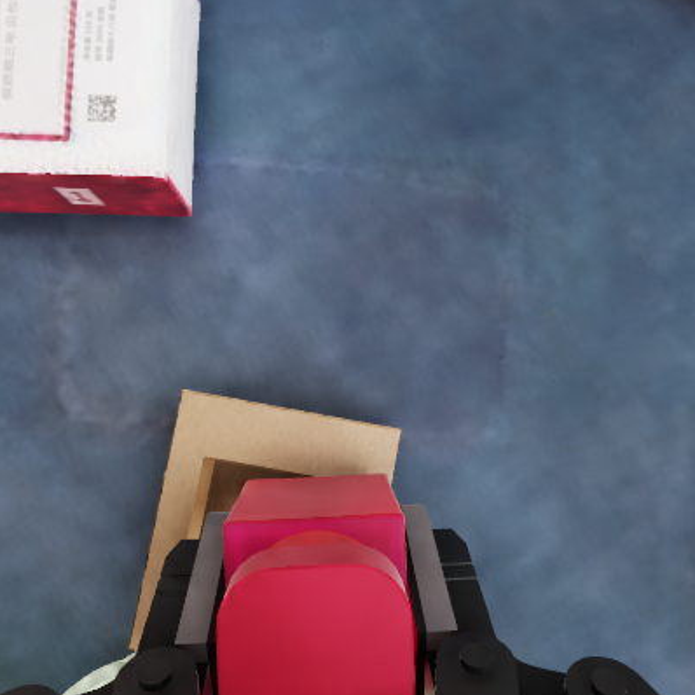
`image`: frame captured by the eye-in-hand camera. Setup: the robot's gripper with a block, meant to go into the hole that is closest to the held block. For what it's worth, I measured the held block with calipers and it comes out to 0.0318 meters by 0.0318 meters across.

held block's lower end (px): (319, 546)
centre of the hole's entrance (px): (258, 537)
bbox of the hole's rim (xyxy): [175, 455, 339, 620]
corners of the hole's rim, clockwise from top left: (203, 455), (339, 480), (313, 620), (175, 595)
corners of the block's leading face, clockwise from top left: (246, 479), (386, 473), (392, 612), (251, 620)
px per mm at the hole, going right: 4.3
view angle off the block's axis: 16°
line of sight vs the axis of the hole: 11°
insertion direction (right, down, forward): [-0.04, 0.10, 0.99]
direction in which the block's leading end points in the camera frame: [-0.05, -0.01, 1.00]
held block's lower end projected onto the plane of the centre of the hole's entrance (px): (319, 542)
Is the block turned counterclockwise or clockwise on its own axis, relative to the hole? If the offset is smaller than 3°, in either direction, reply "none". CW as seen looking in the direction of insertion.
counterclockwise
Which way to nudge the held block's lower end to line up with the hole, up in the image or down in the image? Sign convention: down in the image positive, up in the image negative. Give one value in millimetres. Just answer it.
-1
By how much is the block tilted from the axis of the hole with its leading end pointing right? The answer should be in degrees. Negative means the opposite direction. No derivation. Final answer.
-1
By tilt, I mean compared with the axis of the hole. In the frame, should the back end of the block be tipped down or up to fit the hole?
up
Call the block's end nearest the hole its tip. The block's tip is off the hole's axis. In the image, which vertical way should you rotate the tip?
Down
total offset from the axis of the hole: 14 mm
